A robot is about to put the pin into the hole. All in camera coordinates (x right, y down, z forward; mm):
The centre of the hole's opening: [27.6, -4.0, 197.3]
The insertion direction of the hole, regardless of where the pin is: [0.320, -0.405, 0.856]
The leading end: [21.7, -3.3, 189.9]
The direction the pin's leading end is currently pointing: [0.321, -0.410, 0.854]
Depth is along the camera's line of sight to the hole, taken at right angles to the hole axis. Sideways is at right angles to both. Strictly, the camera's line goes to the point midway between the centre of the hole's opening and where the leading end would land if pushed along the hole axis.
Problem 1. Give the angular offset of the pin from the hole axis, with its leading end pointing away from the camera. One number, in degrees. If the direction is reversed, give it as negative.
0
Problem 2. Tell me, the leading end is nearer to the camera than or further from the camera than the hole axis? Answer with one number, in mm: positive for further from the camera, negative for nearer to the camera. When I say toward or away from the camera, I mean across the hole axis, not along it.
-1.0
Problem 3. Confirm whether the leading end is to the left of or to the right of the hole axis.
Left
